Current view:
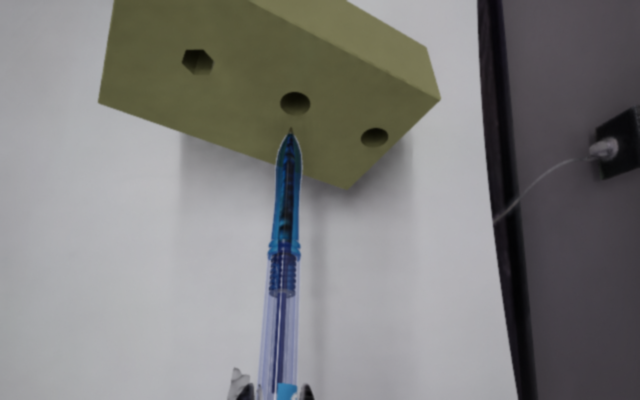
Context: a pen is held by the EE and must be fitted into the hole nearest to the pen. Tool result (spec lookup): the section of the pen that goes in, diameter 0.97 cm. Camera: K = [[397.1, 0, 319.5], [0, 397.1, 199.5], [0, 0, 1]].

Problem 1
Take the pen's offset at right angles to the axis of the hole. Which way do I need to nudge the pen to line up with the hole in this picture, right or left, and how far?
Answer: Right, 1 mm

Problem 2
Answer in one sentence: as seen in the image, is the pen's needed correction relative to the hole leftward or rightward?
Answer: Its needed correction is rightward.

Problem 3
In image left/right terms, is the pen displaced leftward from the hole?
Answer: Yes

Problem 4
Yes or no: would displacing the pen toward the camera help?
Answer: No
